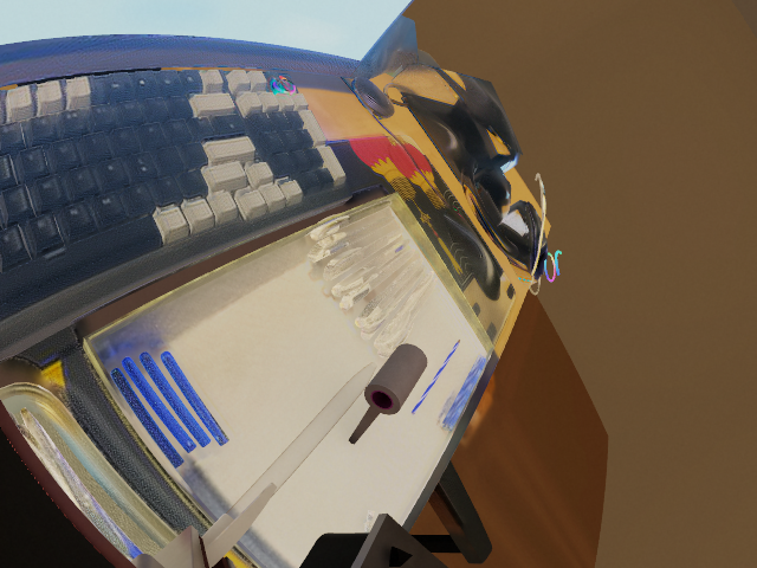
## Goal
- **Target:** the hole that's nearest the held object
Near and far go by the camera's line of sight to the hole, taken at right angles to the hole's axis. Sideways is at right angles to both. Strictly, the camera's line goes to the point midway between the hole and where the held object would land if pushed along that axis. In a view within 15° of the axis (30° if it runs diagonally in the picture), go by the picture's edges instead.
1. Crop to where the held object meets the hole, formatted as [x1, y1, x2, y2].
[290, 260, 470, 440]
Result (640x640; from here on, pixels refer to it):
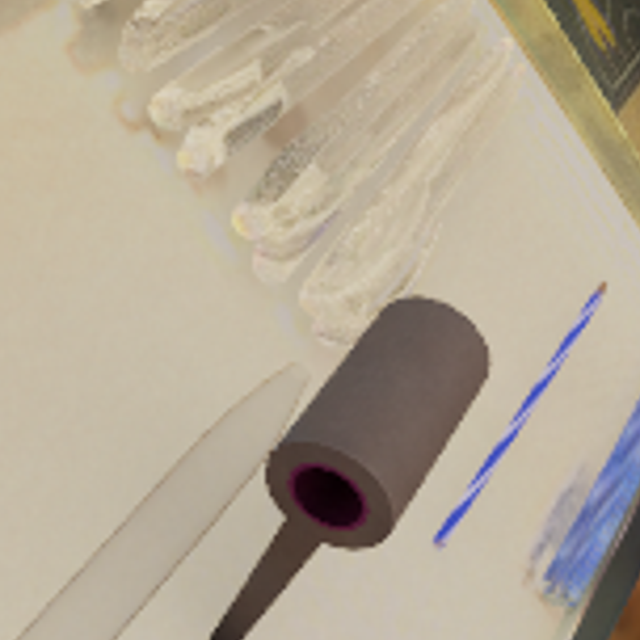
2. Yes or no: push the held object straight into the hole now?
No. Swing the held object's back end 6° towards the camera, pivoting on its leading end. Move the held object 1.43 cm right and 2.12 cm away from the camera. Then push it straight in.
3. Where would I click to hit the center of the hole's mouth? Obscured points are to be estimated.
(327, 497)
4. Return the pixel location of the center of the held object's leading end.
(299, 371)
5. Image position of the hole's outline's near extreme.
(343, 478)
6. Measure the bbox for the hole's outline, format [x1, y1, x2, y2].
[293, 467, 362, 526]
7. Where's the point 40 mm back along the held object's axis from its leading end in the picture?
(130, 566)
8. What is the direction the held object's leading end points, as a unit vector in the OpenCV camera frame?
[0.51, -0.47, 0.72]
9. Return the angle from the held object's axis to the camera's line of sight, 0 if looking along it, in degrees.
53°
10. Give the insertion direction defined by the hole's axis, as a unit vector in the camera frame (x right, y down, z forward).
[0.45, -0.42, 0.79]
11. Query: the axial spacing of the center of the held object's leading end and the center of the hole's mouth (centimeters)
0.19 cm
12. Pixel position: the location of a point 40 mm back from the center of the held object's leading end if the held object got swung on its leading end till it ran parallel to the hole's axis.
(146, 558)
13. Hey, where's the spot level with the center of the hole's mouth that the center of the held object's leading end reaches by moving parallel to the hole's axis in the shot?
(305, 363)
